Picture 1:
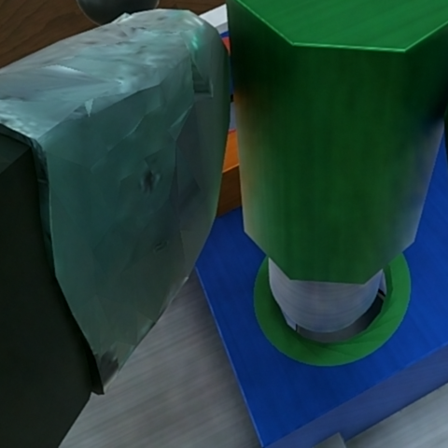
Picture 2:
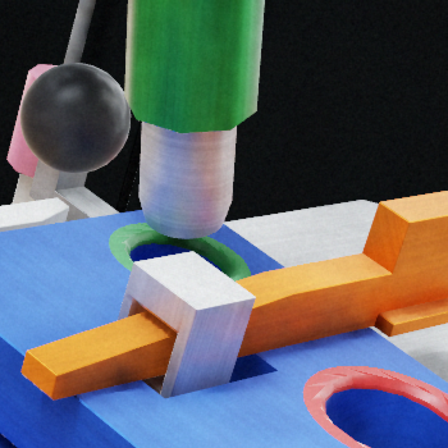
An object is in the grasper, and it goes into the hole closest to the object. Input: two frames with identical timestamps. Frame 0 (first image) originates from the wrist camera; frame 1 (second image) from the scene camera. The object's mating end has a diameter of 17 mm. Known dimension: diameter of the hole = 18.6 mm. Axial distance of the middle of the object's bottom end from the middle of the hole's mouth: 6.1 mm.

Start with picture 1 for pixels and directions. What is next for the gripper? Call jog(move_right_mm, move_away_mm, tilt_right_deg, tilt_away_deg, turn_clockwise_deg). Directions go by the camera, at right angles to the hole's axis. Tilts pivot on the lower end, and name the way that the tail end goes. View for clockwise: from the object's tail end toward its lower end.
jog(1.4, 3.4, -12, 4, 0)

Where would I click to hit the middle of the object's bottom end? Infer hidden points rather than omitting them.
[323, 289]

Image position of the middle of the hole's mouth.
[330, 285]

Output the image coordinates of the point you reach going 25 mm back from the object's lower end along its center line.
[330, 201]

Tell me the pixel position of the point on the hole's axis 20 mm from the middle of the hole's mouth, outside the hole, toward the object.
[308, 223]

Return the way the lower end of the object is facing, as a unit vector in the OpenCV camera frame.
[-0.04, 0.68, 0.73]

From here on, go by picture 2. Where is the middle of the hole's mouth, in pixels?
[180, 258]

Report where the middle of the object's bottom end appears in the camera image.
[184, 220]

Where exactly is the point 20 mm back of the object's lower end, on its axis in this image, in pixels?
[189, 122]

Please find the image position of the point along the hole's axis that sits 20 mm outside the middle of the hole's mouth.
[208, 162]

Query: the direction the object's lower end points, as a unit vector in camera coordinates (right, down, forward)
[-0.08, 0.85, 0.51]

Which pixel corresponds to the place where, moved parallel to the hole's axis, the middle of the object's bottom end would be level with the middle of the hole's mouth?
[175, 249]

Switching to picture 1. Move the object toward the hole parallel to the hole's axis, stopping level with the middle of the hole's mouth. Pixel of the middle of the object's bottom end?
[329, 306]
